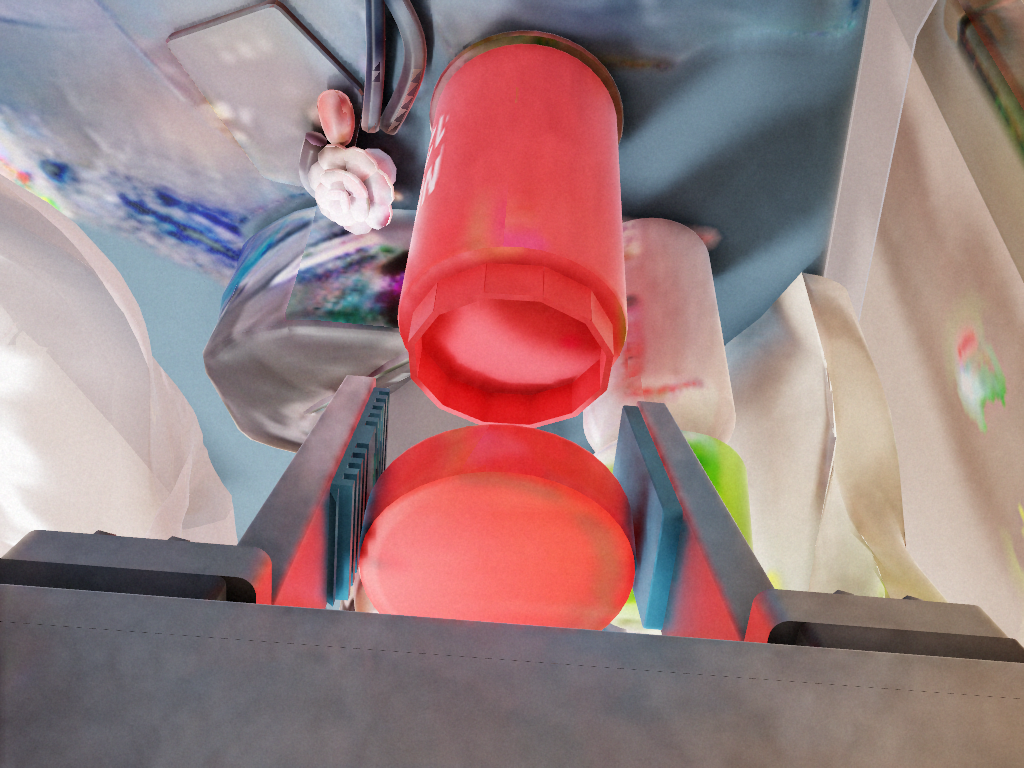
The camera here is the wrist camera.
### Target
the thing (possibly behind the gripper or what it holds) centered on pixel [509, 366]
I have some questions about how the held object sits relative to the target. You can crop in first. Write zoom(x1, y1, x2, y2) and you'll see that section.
zoom(270, 210, 800, 740)
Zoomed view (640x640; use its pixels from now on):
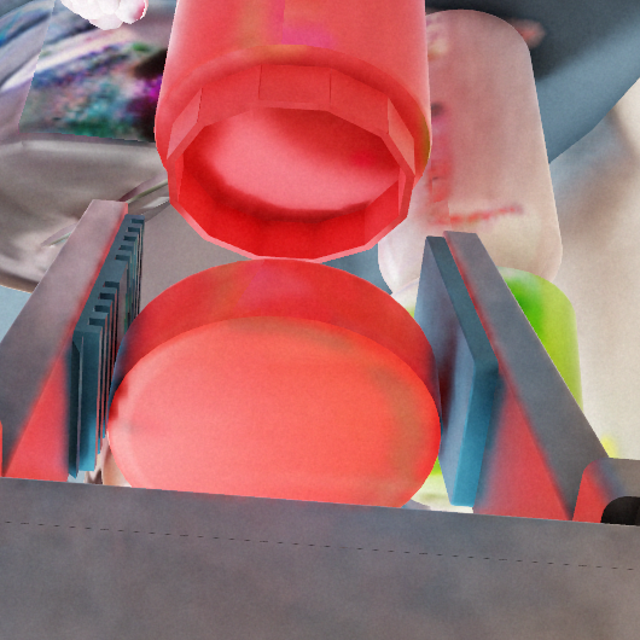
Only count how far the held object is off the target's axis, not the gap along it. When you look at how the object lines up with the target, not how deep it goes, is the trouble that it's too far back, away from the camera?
Yes
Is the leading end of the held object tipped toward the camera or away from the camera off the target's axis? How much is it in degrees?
away, 15.1 deg
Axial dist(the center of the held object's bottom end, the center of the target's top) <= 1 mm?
no
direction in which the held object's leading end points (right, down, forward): [0.02, -0.58, 0.82]
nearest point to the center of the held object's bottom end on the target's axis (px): (277, 363)
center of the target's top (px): (289, 189)
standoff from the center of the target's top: 3.33 cm
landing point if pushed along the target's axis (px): (288, 208)
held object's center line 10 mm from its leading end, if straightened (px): (272, 443)
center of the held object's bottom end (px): (276, 381)
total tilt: 15.2 deg
